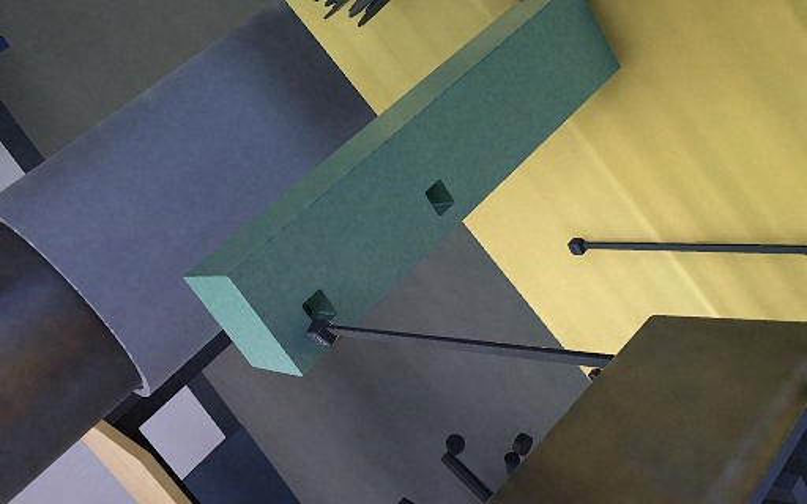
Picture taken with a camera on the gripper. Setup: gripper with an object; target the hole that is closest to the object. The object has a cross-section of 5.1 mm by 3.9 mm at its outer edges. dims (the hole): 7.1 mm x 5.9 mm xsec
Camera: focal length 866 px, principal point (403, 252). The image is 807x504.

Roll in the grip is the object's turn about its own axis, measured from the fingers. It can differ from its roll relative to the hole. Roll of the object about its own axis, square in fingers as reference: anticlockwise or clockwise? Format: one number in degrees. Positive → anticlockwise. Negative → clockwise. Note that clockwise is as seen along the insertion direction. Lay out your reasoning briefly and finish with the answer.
Across its leading end, its midline runs from (312, 339) to (321, 323)
Square in the fingers, that would run from (310, 337) to (323, 325)
So it's rolled about 16° anticlockwise
Final answer: 16
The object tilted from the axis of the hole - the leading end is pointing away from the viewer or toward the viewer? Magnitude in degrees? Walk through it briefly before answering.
If it were straight, the object would be seen about 28° from end-on
It's seen about 29° from end-on
Its back end leans 29 - 28 = 1° away from the viewer, so its leading end points toward the viewer
Final answer: toward, 1 degree
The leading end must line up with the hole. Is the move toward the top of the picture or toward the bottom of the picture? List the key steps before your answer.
Leading end at (317, 331), hole at (319, 309)
Gap along the axis ≈ 0.5 mm
Pushed straight in, it lands at (316, 331)
Its miss has a component of 21.8 px toward the bottom of the picture
Scale that way ≈ 4.68 px/mm
Offset = 21.8 / 4.68 = 4.7 mm
Final answer: up
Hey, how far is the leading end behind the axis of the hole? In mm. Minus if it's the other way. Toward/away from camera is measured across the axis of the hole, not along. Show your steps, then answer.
Leading end at (317, 331), hole at (319, 309)
Gap along the axis ≈ 0.5 mm
Pushed straight in, it lands at (316, 331)
Its miss has a component of 1.6 px toward the viewer
Scale that way ≈ 4.14 px/mm
Offset = 1.6 / 4.14 = 0.4 mm
Final answer: -0.4
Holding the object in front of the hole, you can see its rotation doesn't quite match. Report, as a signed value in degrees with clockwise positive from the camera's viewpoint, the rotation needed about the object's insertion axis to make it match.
+16 degrees
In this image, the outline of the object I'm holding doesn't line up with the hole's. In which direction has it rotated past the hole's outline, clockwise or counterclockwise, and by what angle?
Counterclockwise, 16°.
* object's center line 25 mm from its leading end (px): (380, 338)
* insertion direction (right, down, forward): [-0.55, 0.03, 0.83]
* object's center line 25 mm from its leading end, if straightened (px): (379, 337)
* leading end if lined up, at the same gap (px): (320, 309)
